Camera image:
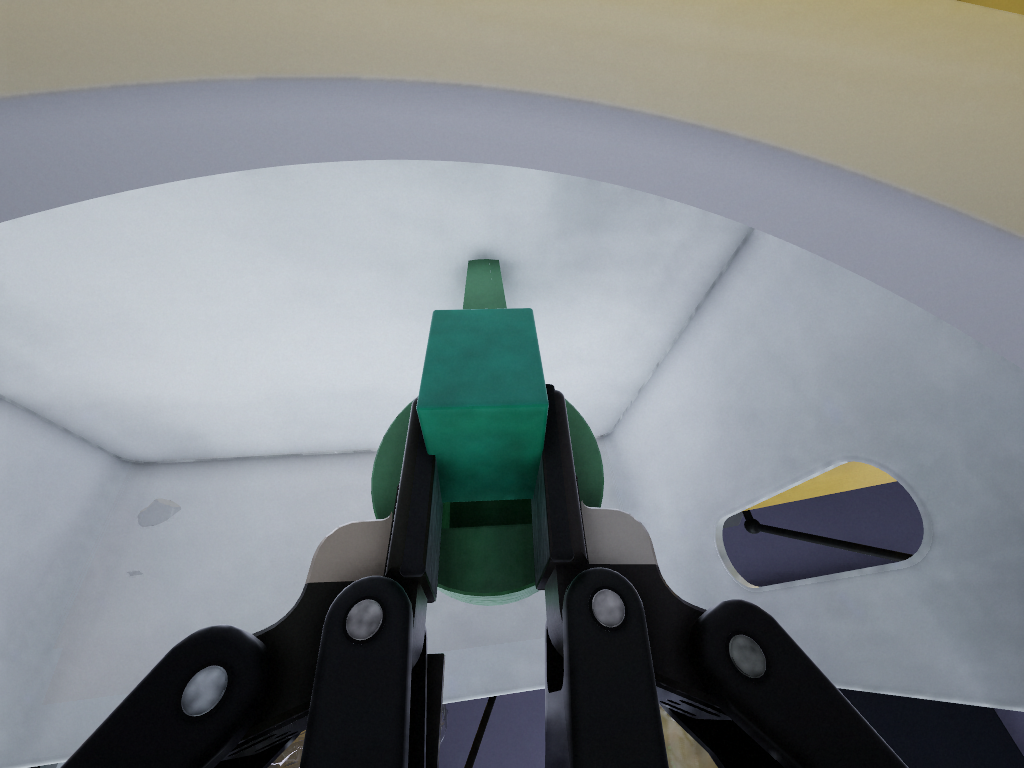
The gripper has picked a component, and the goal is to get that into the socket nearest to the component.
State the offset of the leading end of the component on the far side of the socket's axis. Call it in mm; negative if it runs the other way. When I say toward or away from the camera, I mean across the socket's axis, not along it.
1

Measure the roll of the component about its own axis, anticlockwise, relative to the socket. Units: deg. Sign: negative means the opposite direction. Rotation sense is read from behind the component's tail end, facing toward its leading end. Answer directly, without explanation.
0

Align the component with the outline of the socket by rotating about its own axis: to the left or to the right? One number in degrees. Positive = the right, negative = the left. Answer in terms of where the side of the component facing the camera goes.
0

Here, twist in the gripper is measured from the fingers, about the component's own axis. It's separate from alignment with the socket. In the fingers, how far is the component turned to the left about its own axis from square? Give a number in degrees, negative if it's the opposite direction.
-1

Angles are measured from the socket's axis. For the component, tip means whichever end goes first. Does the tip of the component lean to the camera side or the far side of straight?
It leans to the camera side, by 12°.

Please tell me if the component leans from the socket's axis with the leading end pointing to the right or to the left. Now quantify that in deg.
Left, 1°

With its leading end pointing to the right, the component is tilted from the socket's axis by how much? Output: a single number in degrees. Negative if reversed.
-1

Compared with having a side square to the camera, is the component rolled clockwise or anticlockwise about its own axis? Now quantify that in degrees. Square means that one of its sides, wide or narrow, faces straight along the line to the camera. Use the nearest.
Clockwise, 2°

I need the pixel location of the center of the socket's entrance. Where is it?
(488, 464)

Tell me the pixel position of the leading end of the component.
(488, 448)

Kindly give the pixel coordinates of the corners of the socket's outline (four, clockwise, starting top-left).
(444, 414), (529, 410), (540, 523), (439, 528)

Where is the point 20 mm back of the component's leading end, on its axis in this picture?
(485, 394)

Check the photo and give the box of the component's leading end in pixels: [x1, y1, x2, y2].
[438, 403, 538, 504]

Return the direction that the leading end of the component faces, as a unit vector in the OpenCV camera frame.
[-0.01, 0.72, 0.70]

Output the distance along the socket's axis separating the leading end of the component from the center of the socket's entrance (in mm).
9 mm

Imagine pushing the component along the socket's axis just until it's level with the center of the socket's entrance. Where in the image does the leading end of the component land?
(489, 461)

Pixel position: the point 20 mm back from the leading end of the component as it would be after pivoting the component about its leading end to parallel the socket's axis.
(485, 409)
